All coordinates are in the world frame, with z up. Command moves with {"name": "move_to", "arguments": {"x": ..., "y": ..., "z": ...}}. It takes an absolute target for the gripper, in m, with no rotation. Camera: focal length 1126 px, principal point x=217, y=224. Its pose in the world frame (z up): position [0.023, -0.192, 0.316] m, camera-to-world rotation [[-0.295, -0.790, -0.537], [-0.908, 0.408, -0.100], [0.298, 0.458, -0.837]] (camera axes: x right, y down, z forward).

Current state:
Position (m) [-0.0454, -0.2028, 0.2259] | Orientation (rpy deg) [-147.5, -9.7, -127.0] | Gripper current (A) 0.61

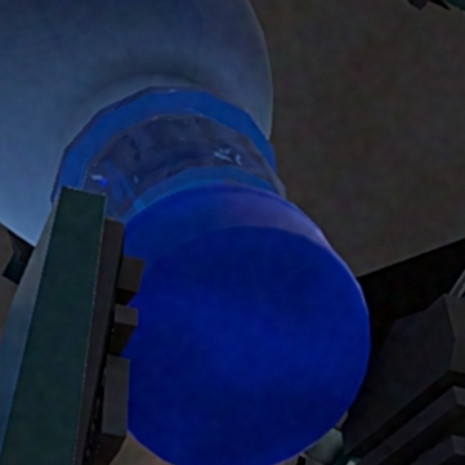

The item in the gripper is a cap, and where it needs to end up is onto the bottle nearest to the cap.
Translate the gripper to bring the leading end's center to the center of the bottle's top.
{"name": "move_to", "arguments": {"x": -0.0472, "y": -0.2050, "z": 0.2128}}
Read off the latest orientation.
[-147.5, -9.7, -127.0]
